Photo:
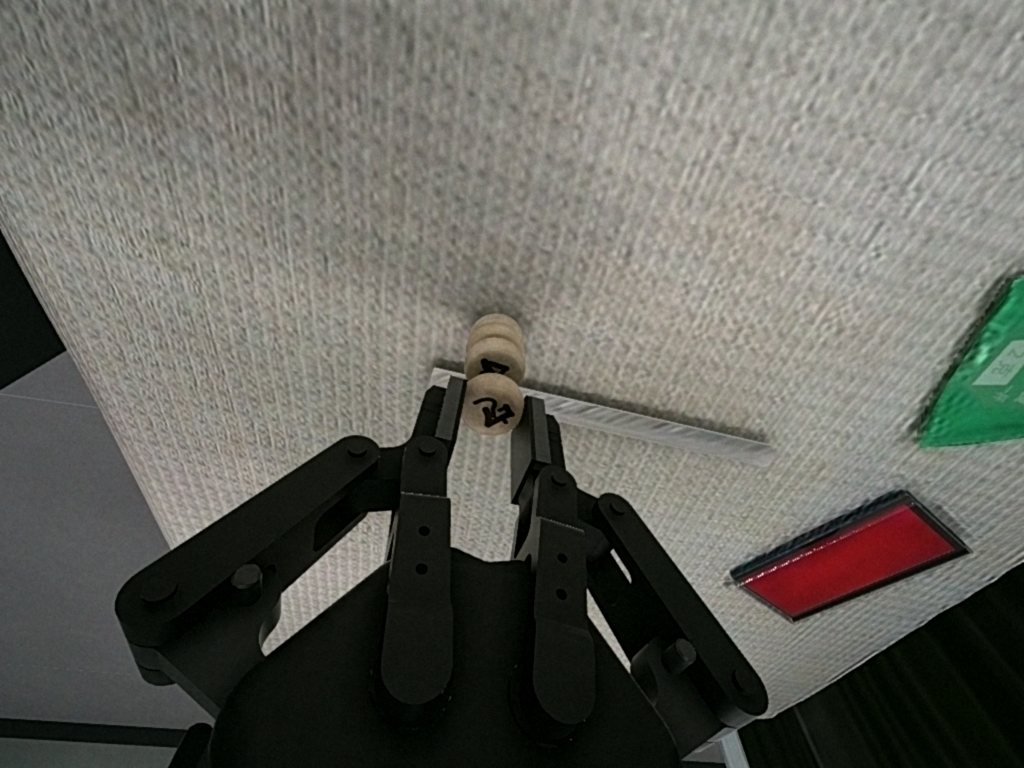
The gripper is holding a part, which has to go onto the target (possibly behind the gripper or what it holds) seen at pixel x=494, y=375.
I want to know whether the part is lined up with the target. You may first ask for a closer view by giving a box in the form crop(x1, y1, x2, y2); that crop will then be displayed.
crop(430, 320, 550, 440)
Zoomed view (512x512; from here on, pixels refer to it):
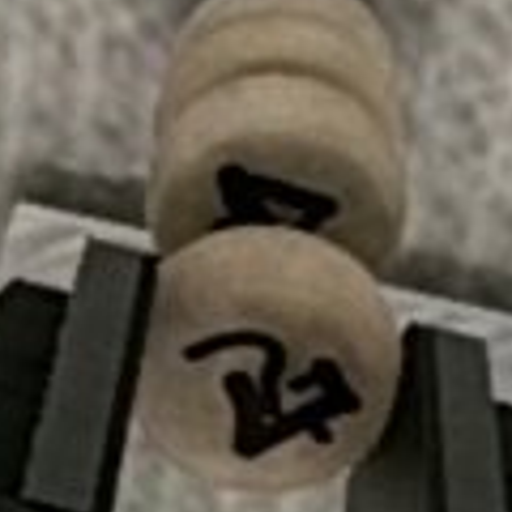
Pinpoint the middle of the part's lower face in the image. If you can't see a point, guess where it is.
(265, 325)
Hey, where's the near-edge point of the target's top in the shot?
(282, 129)
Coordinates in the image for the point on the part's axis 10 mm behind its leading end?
(259, 392)
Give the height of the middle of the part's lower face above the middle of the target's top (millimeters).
6.6
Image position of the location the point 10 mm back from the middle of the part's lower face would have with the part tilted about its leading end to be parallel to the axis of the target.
(260, 393)
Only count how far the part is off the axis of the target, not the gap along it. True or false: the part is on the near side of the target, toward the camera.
False
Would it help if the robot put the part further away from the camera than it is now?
No
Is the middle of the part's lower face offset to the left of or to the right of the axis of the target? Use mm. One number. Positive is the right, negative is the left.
-0.1
